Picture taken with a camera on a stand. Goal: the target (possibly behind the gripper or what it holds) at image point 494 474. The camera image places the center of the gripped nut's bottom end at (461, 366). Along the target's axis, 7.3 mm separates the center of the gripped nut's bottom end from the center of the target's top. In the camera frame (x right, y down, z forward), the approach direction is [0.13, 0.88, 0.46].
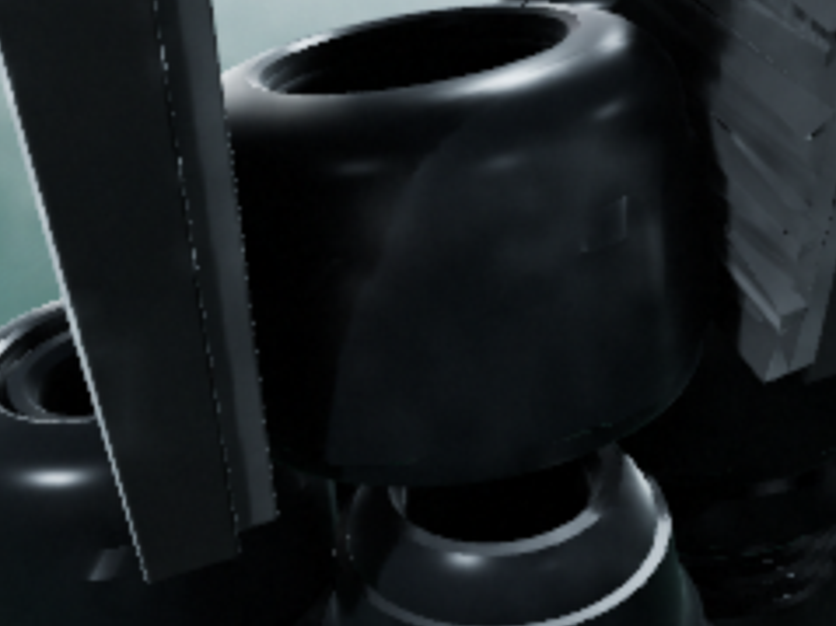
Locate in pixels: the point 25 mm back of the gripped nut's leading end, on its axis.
(414, 66)
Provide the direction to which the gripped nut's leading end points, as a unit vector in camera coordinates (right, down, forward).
[0.17, 0.92, 0.37]
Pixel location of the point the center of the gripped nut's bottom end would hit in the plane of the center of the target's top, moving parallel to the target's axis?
(469, 440)
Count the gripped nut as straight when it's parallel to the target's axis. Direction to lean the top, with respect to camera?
Toward the camera.
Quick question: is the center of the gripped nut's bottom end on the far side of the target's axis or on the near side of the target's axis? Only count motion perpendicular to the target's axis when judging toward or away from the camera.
far side
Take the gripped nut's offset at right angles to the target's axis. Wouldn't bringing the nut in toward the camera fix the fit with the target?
Yes
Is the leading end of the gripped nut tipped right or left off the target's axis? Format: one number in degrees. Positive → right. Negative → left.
2
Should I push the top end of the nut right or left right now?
Right
